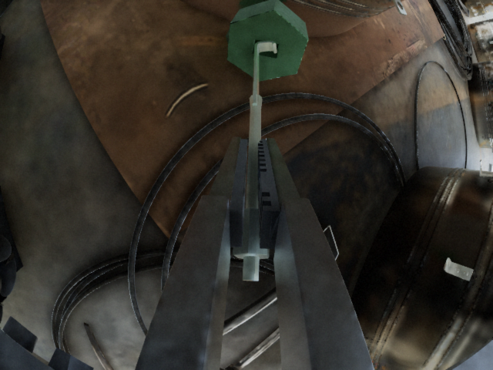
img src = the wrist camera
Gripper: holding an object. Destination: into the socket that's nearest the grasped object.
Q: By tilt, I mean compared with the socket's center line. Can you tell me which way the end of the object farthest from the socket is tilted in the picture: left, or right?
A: Right

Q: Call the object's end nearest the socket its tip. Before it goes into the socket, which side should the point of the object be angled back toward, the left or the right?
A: It should be angled back toward the right.

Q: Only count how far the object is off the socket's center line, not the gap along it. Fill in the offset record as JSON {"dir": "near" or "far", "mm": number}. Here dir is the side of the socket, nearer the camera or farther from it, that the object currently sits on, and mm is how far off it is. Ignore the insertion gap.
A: {"dir": "near", "mm": 4}

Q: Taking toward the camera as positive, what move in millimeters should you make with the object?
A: -4 mm

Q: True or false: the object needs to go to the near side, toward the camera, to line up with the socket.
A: False

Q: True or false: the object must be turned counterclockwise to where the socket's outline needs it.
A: False

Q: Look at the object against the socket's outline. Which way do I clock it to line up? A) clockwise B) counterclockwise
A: A

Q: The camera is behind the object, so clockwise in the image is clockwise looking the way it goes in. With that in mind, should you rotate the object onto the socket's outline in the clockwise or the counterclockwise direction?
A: Rotate it in the clockwise direction.

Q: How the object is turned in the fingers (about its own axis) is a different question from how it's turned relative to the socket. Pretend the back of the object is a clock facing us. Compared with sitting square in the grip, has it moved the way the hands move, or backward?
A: It has moved backward, 11°.
